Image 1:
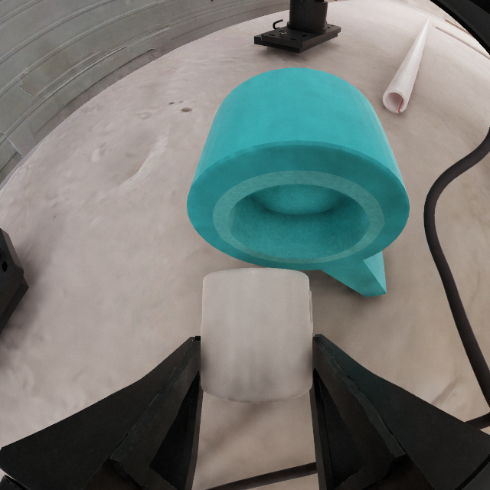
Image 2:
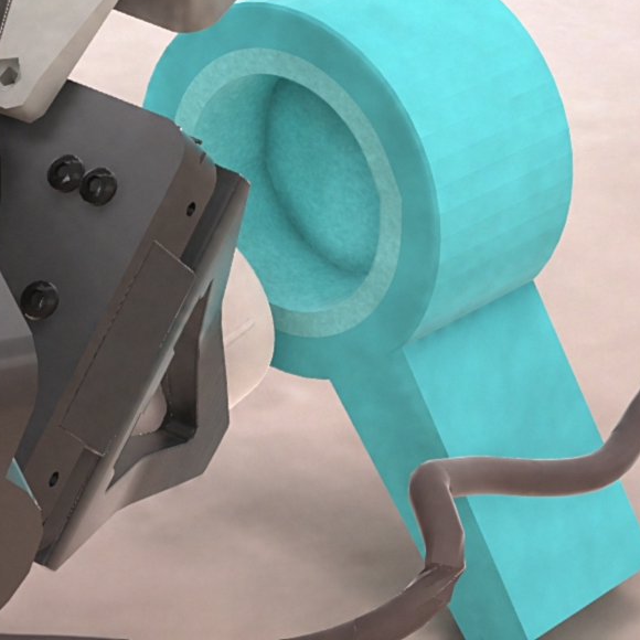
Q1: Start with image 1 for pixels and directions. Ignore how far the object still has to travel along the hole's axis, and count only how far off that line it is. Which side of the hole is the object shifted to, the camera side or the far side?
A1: The far side, 23.8 mm.
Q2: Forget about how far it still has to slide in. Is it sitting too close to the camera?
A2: No
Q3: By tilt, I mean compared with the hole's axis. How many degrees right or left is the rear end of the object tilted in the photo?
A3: 6° right.
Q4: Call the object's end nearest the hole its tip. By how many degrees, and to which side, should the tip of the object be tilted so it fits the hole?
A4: 6° to the right
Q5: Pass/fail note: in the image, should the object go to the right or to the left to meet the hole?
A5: To the right
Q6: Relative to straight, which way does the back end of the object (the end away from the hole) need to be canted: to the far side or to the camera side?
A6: Camera side
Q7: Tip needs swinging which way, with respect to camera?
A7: Away from the camera.
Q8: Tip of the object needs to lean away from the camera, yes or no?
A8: Yes
